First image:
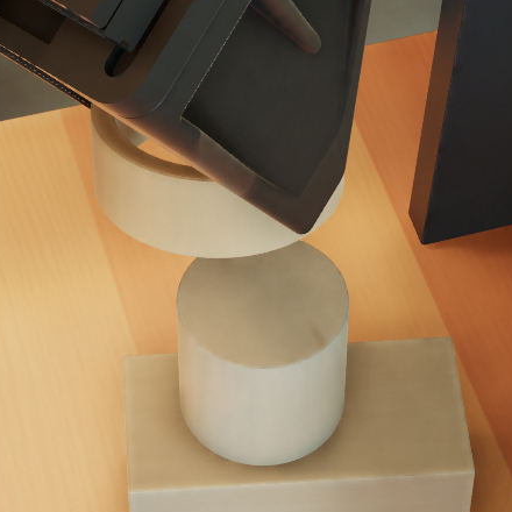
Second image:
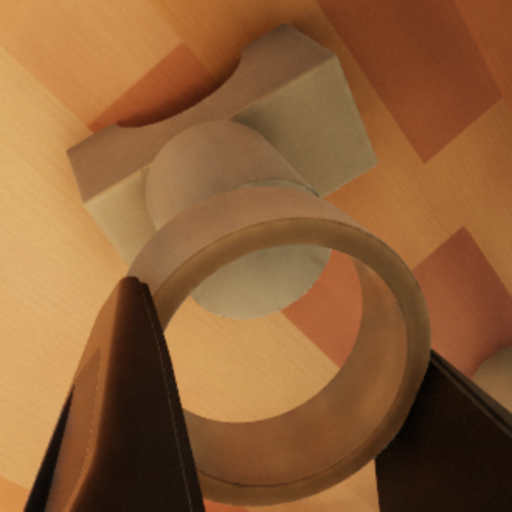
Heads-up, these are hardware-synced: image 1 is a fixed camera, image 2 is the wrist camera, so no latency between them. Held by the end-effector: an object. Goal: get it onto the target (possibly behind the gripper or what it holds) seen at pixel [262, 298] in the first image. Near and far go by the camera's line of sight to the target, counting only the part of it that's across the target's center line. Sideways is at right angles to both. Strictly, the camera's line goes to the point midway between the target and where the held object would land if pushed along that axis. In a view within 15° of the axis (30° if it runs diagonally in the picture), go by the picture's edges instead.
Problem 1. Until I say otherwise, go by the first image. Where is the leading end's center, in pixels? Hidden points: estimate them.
x=218, y=181
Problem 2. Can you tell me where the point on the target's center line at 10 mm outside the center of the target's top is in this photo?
x=262, y=260
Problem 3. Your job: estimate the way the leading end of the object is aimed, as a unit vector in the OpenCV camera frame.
[0.02, 0.82, 0.57]
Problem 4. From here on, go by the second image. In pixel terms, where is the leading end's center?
x=255, y=321
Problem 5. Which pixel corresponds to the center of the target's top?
x=260, y=252
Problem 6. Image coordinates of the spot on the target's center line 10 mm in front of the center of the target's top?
x=281, y=282
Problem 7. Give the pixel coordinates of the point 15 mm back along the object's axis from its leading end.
x=286, y=371
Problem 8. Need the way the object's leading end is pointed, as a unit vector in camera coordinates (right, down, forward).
[-0.29, -0.30, 0.91]
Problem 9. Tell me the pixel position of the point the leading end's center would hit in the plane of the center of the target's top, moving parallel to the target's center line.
x=211, y=245
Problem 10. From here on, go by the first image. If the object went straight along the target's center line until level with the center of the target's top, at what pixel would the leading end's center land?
x=220, y=268
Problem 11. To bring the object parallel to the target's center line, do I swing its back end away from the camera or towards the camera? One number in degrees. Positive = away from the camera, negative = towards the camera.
-12
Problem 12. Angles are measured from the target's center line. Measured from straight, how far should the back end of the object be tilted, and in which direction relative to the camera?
12°, toward the camera
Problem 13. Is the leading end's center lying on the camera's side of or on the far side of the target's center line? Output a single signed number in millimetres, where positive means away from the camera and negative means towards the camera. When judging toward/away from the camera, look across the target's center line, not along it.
6.3
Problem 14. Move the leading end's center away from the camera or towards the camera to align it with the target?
towards
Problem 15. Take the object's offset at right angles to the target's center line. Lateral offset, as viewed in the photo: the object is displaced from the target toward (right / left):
Left
